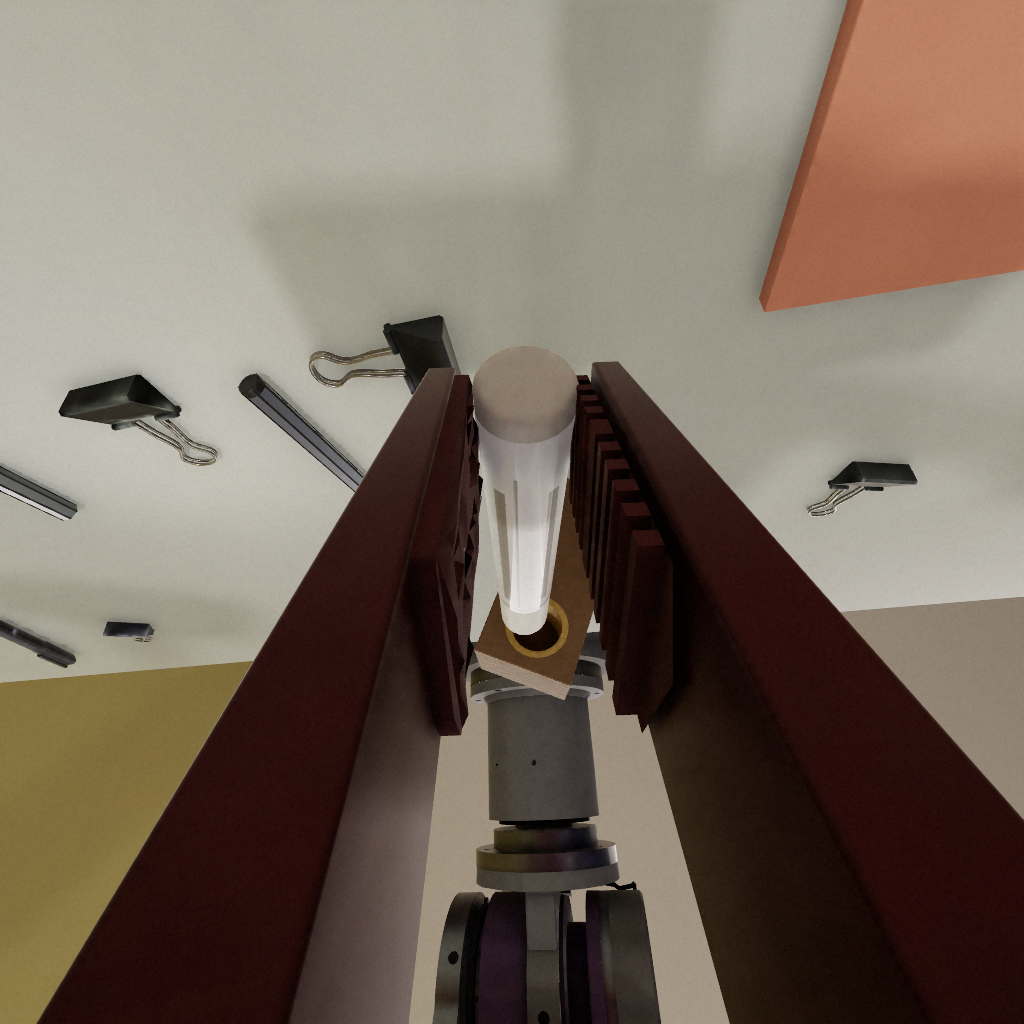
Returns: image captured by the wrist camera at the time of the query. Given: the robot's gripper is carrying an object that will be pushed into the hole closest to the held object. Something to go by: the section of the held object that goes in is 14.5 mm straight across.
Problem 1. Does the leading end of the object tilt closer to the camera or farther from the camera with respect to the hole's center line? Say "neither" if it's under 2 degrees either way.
neither
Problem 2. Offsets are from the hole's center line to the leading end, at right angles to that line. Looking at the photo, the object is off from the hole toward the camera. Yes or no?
Yes
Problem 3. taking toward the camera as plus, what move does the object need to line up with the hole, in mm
-3 mm
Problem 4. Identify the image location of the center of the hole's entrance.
(536, 625)
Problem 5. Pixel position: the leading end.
(524, 613)
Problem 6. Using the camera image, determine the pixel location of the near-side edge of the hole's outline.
(536, 651)
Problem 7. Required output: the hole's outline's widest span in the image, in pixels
51 px
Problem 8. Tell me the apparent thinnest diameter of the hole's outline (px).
49 px
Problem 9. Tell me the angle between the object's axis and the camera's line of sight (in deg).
17 degrees
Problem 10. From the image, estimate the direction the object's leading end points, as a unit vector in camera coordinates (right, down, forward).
[0.02, 0.47, 0.88]
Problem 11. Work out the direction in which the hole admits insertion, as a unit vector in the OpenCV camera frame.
[0.02, 0.48, 0.88]
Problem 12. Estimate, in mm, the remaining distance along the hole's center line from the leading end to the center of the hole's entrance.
23 mm
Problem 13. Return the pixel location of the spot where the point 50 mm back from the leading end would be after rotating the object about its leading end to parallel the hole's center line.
(524, 547)
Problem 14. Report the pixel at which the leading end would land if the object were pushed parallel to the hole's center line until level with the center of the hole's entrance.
(524, 632)
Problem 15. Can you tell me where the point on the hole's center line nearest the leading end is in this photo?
(538, 605)
